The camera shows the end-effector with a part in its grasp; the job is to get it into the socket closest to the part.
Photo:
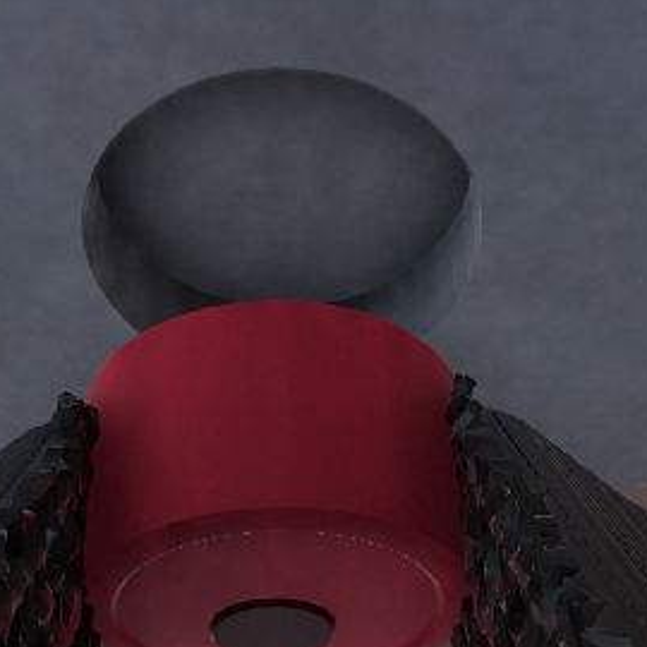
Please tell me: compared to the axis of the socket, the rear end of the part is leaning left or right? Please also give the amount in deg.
right, 2.0 deg

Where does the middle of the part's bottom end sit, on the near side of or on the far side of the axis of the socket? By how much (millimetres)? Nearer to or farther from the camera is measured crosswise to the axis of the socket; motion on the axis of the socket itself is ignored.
far side, 0.4 mm

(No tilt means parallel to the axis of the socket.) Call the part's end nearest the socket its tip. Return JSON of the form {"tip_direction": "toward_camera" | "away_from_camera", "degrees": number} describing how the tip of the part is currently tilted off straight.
{"tip_direction": "toward_camera", "degrees": 10.5}

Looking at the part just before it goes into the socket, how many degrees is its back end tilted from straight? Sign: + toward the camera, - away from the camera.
-10.5°
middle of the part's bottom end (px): (273, 413)
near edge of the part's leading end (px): (277, 296)
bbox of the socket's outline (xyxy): [81, 68, 481, 380]
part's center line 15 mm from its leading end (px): (277, 570)
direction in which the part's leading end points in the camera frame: [-0.03, -0.82, 0.58]
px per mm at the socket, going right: 10.5
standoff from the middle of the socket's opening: 23.1 mm
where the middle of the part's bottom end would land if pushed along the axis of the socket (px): (277, 241)
